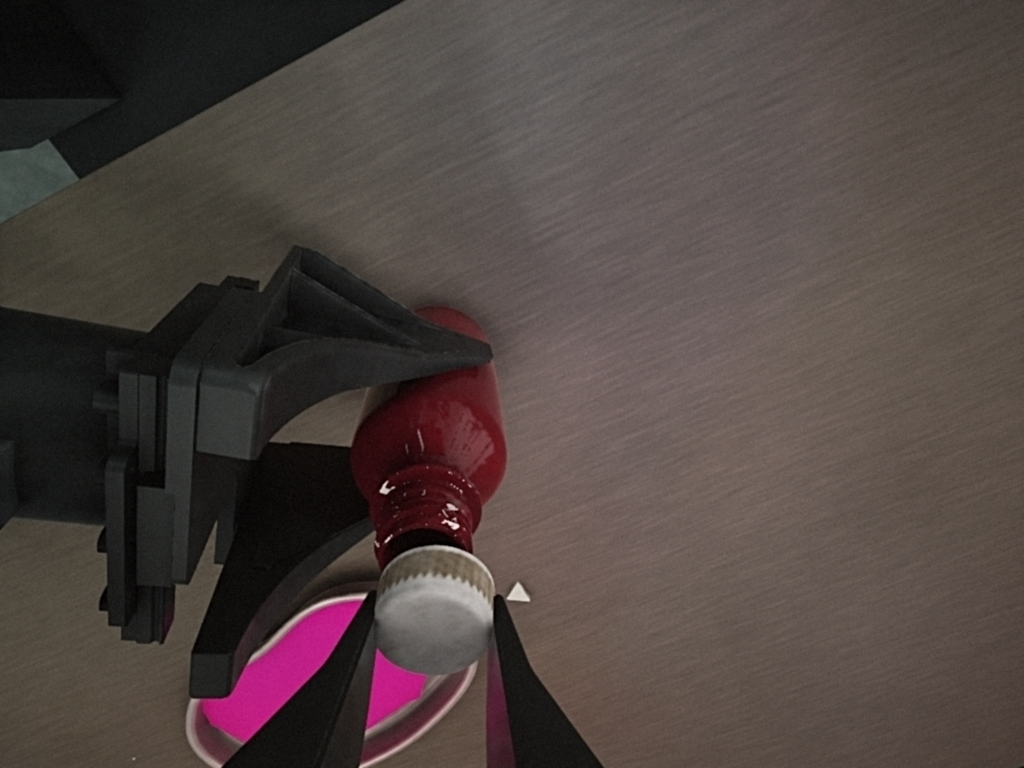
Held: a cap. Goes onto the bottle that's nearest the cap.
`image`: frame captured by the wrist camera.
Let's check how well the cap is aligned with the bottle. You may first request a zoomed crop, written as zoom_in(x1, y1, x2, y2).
zoom_in(290, 480, 520, 710)
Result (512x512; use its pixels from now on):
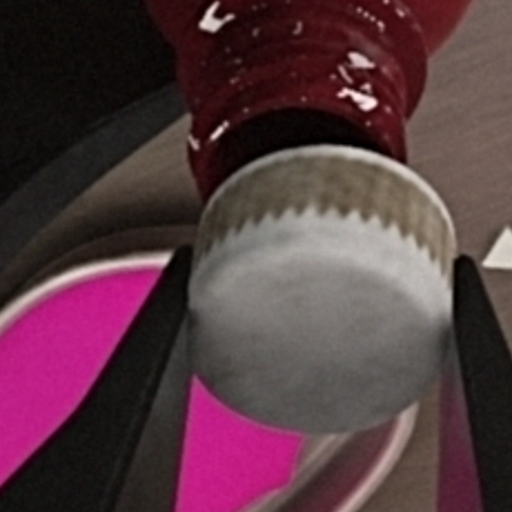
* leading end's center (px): (327, 244)
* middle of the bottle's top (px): (296, 177)
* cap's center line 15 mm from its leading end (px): (315, 347)
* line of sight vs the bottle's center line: 43°
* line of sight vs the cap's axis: 45°
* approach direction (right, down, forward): [-0.09, -0.44, 0.89]
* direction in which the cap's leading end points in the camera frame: [-0.03, -0.42, 0.91]
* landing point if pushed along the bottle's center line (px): (328, 204)
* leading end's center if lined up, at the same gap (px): (293, 216)

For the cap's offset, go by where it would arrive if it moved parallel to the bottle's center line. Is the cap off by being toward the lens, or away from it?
Away from the lens, 4.3 mm.

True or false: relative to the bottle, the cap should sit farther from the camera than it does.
False

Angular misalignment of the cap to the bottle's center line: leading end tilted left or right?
right

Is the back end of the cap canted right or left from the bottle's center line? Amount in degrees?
left, 3°
